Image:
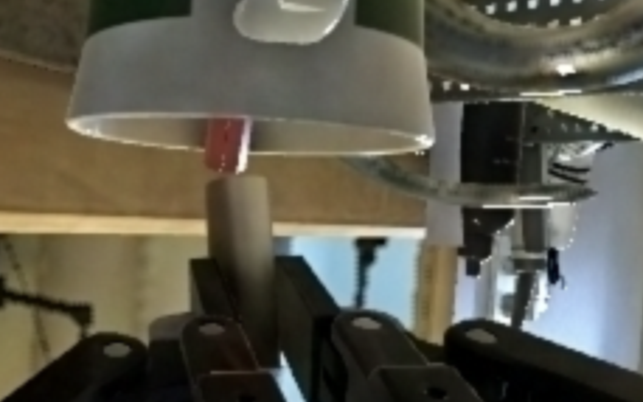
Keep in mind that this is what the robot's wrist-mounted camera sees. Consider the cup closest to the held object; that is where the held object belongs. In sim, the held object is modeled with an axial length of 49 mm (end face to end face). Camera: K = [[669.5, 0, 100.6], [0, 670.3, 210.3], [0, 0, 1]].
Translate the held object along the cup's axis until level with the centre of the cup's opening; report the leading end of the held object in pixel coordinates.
(238, 138)
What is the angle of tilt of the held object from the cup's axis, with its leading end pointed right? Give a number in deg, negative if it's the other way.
-8
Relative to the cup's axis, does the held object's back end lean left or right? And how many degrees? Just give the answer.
Right, 8 degrees
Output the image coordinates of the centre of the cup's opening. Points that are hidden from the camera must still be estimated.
(239, 138)
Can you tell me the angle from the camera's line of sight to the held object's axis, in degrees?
78 degrees
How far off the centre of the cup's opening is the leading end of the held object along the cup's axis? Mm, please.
11.4 mm
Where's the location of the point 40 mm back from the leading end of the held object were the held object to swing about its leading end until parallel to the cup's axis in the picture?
(225, 331)
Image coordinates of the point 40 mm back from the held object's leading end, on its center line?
(247, 334)
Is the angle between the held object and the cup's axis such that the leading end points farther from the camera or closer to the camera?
Farther
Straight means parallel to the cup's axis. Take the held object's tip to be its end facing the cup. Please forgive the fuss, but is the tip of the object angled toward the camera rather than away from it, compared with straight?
No
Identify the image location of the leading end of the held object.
(235, 181)
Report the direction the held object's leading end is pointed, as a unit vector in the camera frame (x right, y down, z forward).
[-0.04, -0.98, 0.17]
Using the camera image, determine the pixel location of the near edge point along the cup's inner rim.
(241, 116)
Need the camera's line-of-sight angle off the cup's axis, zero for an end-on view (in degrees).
84 degrees
